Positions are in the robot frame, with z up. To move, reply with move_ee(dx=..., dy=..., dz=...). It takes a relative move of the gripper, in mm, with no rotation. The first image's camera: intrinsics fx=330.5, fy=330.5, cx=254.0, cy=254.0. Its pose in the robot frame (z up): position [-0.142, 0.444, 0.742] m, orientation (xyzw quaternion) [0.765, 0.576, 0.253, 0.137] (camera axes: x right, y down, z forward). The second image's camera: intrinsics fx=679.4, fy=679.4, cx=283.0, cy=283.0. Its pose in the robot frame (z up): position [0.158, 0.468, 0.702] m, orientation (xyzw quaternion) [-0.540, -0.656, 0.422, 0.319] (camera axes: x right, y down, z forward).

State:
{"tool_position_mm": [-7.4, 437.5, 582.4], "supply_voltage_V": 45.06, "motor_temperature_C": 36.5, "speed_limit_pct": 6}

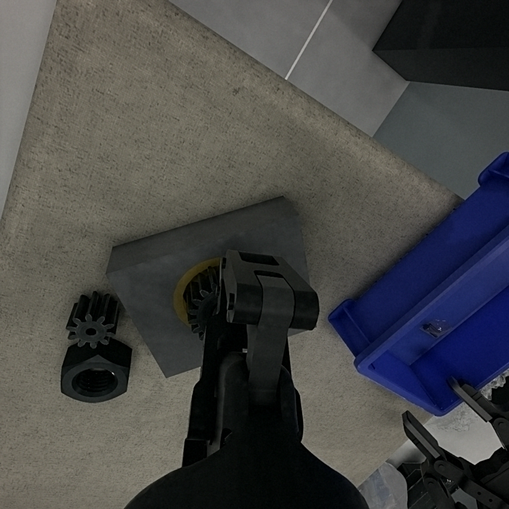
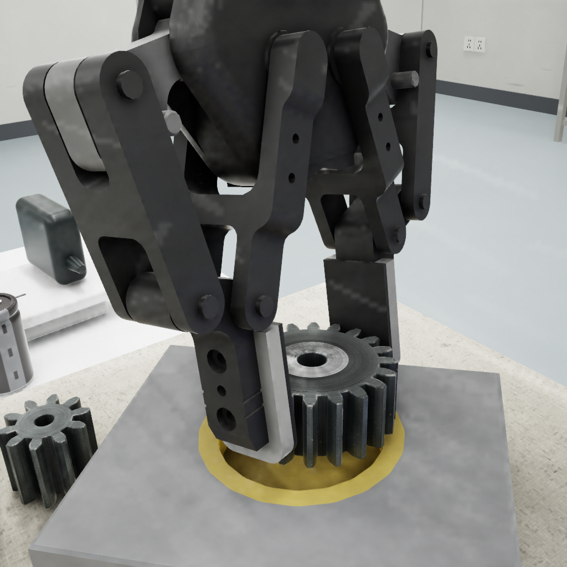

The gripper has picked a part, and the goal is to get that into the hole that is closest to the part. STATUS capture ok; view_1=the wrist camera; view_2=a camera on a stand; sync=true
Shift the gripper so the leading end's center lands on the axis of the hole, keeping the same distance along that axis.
move_ee(dx=3.0, dy=-3.0, dz=0.0)

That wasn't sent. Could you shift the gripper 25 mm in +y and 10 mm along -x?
move_ee(dx=-10.0, dy=25.0, dz=0.0)
